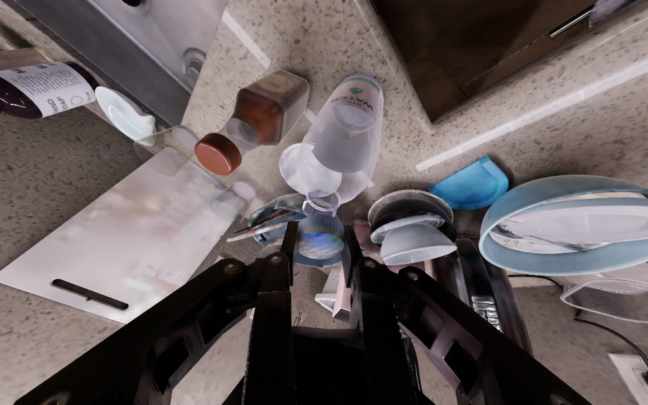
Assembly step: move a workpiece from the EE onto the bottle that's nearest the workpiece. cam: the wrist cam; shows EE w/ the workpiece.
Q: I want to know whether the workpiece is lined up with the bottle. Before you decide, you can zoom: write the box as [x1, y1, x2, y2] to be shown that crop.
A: [280, 170, 390, 280]
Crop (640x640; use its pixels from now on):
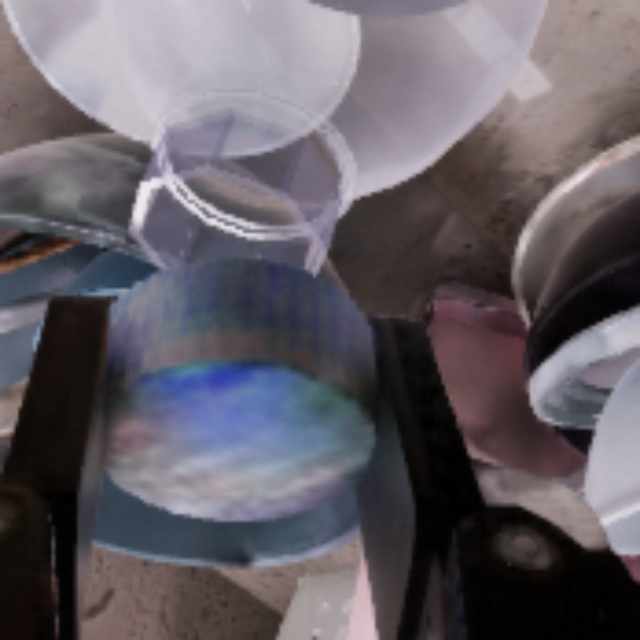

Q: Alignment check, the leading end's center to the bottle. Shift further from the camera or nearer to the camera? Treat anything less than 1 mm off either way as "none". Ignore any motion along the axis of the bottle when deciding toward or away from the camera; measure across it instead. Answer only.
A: further

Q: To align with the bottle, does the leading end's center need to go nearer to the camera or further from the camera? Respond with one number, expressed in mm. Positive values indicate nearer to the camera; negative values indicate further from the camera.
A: -3

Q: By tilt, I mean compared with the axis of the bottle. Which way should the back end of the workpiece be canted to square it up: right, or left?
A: It should be canted left.

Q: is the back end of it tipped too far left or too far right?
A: right

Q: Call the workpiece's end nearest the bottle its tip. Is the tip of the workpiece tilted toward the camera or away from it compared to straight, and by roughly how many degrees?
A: Away from the camera, 5°

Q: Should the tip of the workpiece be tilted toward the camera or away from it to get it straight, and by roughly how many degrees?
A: Toward the camera, 5°
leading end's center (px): (236, 348)
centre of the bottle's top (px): (226, 240)
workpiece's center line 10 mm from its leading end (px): (234, 418)
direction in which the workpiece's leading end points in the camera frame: [0.01, -0.69, 0.72]
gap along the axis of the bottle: 17 mm
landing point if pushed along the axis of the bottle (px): (270, 241)
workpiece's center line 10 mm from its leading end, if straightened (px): (213, 418)
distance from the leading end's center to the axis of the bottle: 6 mm
